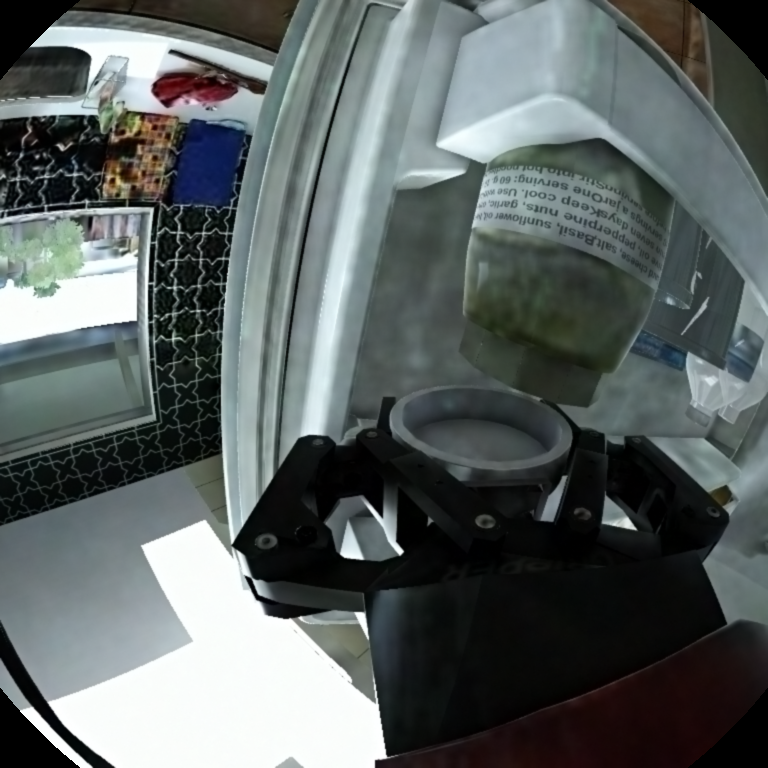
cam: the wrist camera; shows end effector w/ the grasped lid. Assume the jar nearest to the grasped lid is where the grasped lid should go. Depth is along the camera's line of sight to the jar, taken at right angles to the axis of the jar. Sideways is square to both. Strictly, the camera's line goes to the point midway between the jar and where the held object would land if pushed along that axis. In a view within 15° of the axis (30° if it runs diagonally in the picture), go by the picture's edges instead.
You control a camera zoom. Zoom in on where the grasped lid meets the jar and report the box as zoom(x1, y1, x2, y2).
zoom(240, 160, 700, 620)
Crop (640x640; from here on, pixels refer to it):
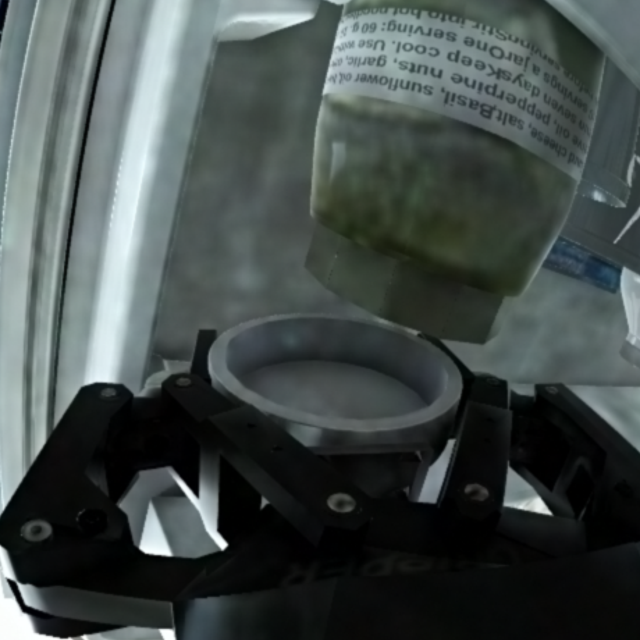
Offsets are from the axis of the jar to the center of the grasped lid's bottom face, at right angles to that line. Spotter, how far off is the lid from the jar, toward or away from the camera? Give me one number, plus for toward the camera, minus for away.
+26.6 mm
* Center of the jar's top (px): (402, 293)
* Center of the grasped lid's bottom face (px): (337, 357)
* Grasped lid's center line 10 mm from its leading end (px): (333, 387)
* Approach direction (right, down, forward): [0.21, -0.89, -0.41]
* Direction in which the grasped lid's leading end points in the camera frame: [0.01, -0.94, -0.34]
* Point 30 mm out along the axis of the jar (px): (370, 371)
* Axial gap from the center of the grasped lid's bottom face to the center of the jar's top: 17.7 mm
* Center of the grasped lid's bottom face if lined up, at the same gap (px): (383, 341)
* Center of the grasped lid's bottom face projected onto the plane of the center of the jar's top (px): (358, 302)
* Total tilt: 12.5°
